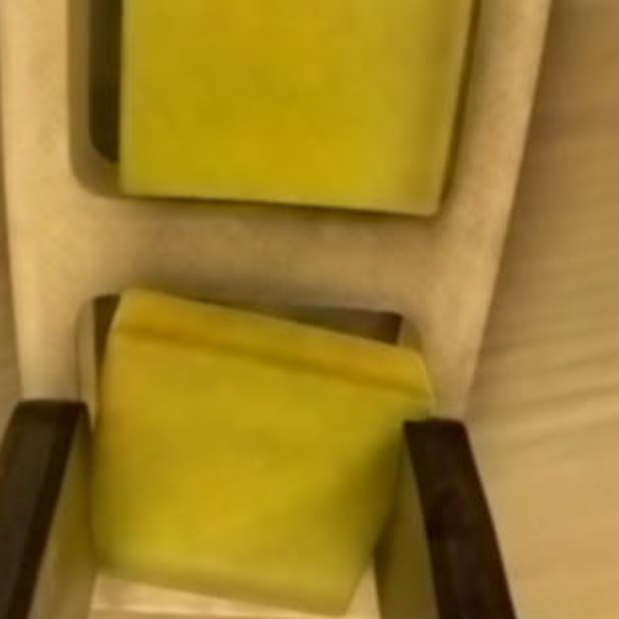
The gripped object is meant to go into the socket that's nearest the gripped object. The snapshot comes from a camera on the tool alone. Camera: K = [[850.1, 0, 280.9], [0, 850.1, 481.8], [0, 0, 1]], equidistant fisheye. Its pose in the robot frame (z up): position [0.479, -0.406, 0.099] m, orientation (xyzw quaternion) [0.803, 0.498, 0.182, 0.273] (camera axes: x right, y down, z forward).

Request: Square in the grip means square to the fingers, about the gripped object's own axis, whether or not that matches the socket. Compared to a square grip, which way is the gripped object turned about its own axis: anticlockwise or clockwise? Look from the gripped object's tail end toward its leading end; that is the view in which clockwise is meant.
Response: Clockwise
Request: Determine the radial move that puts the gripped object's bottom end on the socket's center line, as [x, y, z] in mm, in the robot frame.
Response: [4.1, -2.6, 0.0]
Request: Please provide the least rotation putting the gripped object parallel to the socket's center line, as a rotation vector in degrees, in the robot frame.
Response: [0, 2, 0]
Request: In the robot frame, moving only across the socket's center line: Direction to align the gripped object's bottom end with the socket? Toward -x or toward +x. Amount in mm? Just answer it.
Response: 4.1 mm +x
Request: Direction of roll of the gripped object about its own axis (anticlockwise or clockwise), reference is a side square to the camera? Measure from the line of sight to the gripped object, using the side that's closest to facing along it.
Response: Clockwise
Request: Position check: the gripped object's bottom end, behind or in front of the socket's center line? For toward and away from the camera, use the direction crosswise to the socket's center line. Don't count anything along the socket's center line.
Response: In front
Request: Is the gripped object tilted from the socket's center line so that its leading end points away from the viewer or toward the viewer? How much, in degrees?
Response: 1° away
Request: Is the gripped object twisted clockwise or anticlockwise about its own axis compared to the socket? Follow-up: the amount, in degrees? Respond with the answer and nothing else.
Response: 9° clockwise
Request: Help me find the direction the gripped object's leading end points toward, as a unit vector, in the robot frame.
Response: [0.03, 0.00, -1.00]
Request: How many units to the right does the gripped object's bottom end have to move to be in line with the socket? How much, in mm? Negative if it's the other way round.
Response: -0.3
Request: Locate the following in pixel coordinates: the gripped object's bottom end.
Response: (243, 437)
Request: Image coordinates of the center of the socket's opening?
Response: (240, 446)
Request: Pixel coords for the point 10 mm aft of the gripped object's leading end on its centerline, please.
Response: (240, 490)
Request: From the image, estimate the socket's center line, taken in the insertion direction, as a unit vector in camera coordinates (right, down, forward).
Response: [-0.02, -0.62, 0.79]
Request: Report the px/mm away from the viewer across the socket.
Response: 6.6
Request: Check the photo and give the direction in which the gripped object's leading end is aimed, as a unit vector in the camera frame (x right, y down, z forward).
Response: [-0.01, -0.60, 0.80]
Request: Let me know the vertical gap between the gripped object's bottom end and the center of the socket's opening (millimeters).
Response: 5.0
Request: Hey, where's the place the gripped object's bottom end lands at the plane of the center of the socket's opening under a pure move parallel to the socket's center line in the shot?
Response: (244, 413)
